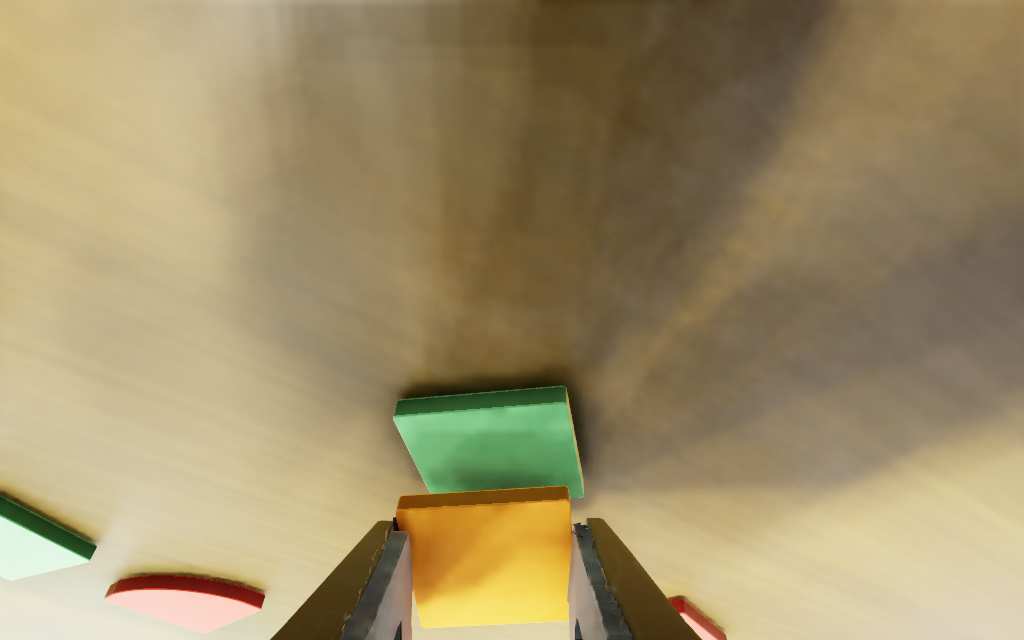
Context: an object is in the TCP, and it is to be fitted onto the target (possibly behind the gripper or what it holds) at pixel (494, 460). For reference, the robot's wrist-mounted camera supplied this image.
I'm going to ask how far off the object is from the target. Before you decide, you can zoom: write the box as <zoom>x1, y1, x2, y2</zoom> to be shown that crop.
<zoom>250, 290, 600, 640</zoom>
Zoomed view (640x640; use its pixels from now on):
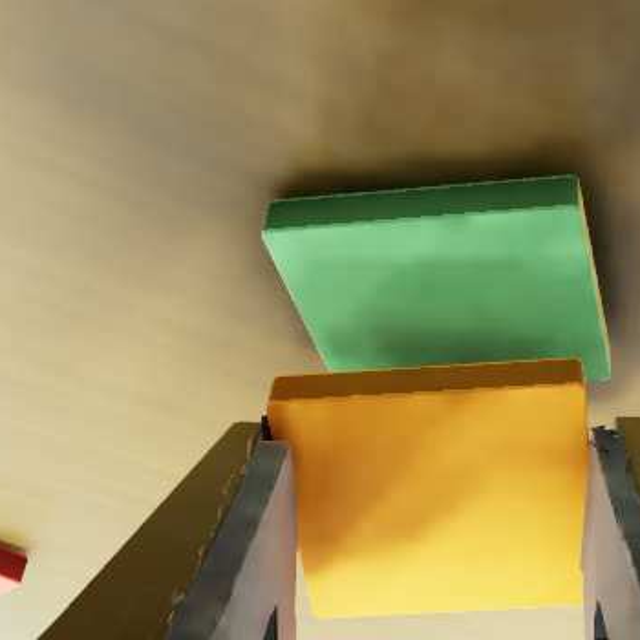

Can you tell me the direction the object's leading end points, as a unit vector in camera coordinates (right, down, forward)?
[0.01, -0.45, 0.89]

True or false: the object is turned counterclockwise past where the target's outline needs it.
False

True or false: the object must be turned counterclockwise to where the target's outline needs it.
True

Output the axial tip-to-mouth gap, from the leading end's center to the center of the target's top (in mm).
9 mm

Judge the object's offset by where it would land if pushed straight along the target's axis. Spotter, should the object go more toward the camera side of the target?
Yes

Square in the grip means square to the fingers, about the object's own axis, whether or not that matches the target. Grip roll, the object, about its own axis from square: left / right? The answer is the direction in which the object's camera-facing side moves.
Left

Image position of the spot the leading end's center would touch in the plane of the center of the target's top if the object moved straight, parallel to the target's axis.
[447, 382]

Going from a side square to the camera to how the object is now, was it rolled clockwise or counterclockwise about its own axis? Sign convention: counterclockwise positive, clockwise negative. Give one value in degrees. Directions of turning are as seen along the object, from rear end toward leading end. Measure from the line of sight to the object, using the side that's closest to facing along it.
8

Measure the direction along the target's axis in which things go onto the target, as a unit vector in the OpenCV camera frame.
[0.04, -0.70, 0.71]

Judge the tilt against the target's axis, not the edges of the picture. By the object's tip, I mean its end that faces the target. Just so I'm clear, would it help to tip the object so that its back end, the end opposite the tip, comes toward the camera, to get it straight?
No

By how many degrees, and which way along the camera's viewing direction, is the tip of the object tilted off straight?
18° away from the camera

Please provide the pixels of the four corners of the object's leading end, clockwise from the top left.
[271, 374], [582, 355], [596, 573], [318, 587]

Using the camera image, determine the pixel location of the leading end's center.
[442, 478]

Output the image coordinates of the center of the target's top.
[447, 312]

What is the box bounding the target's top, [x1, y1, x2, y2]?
[256, 206, 612, 397]

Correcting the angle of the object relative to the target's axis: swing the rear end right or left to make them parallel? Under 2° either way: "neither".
neither
